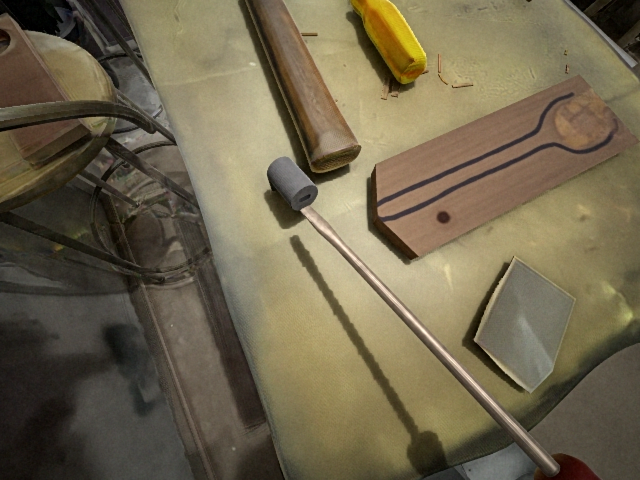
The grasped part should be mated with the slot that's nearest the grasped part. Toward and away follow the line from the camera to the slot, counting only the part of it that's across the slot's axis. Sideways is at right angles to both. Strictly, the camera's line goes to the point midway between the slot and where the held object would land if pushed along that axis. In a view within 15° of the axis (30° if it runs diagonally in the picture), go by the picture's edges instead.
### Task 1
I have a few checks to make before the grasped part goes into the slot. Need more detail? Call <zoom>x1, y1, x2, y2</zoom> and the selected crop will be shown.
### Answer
<zoom>270, 180, 370, 280</zoom>
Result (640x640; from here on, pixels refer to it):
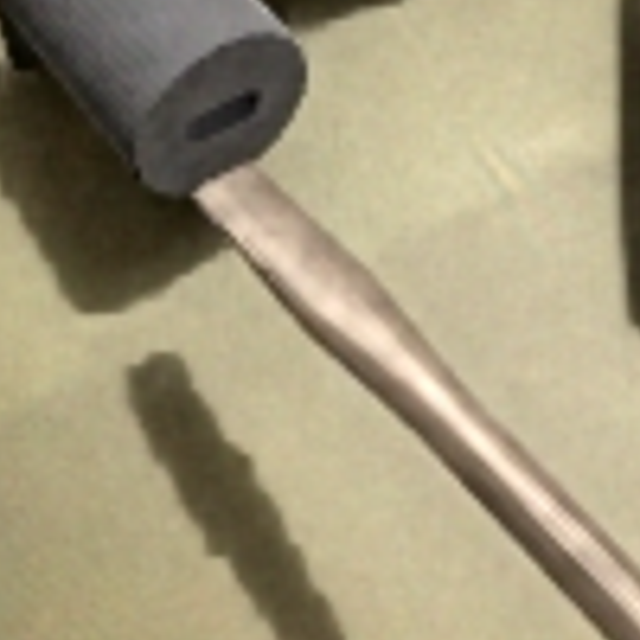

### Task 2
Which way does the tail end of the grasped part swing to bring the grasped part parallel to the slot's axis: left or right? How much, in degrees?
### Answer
left, 3°

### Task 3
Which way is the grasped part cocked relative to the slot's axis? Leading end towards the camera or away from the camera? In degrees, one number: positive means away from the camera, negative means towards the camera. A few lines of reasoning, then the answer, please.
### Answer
Leading end at (223, 180)
50 mm back along its center line: (577, 556)
If it were straight, that would be at (557, 578)
The difference has a component of 3.8 px towards the camera
At about 3.08 px/mm, that's 3.8 / 3.08 = 1.2 mm
Its tail end leans asin(1.2 / 50) = 1° that way, so its leading end points away from the camera
Answer: 1

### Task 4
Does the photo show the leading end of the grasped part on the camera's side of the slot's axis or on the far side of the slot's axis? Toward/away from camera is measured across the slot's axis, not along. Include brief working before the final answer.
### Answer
Leading end at (223, 180), slot at (223, 117)
Gap along the axis ≈ 9.7 mm
Pushed straight in, it lands at (168, 115)
Its miss has a component of 37.0 px towards the camera
Scale that way ≈ 5.8 px/mm
Offset = 37.0 / 5.8 = 6.4 mm
Answer: camera's side
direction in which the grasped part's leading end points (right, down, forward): [-0.60, -0.67, 0.44]
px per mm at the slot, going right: 9.9
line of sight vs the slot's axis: 56°
